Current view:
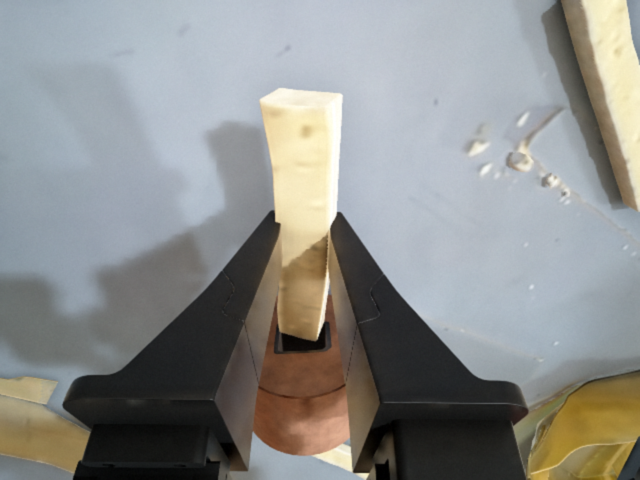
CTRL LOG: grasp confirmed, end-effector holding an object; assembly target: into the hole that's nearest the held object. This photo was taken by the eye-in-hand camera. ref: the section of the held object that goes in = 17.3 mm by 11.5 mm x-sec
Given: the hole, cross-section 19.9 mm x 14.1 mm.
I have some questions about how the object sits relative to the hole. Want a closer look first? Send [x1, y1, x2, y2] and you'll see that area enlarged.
[180, 180, 370, 370]
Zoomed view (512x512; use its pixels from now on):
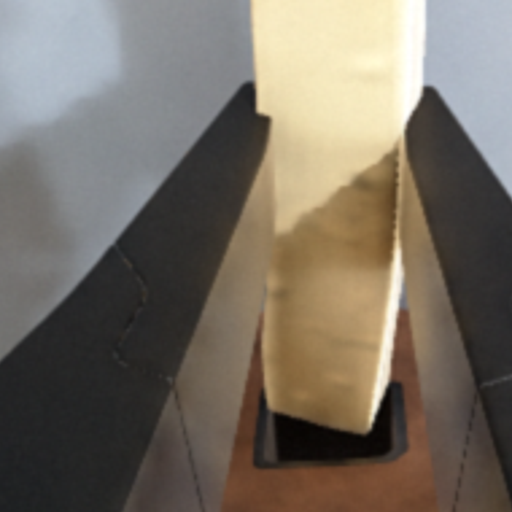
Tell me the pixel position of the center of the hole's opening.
[330, 423]
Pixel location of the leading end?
[329, 396]
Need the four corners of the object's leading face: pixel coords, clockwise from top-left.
[292, 354], [390, 380], [367, 442], [266, 414]
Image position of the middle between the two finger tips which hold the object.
[342, 102]
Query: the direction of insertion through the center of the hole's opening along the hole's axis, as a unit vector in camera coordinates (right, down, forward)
[0.01, 0.81, 0.59]
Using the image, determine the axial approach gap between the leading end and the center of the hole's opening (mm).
5.0 mm
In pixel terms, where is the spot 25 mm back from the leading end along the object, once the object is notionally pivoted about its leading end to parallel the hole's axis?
[323, 272]
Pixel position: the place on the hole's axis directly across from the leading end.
[329, 401]
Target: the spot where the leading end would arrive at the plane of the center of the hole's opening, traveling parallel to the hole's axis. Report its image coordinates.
[330, 419]
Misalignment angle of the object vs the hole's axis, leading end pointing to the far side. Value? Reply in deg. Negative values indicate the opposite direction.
9
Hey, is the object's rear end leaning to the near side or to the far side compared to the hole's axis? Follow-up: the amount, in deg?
Near side, 9 degrees
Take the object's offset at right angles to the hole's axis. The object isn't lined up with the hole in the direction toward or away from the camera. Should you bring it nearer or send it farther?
Nearer
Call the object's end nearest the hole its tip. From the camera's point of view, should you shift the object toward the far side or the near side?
The near side
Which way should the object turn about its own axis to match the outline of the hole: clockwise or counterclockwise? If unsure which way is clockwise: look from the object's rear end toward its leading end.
Counterclockwise
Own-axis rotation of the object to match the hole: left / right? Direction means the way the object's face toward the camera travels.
Right
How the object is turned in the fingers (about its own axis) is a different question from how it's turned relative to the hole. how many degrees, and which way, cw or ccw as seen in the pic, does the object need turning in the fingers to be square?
17° ccw
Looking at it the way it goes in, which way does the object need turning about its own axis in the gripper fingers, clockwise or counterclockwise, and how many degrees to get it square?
17° counterclockwise
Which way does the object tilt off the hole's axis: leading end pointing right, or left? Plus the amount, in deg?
Left, 1 degree
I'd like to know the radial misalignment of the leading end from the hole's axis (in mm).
0.8 mm
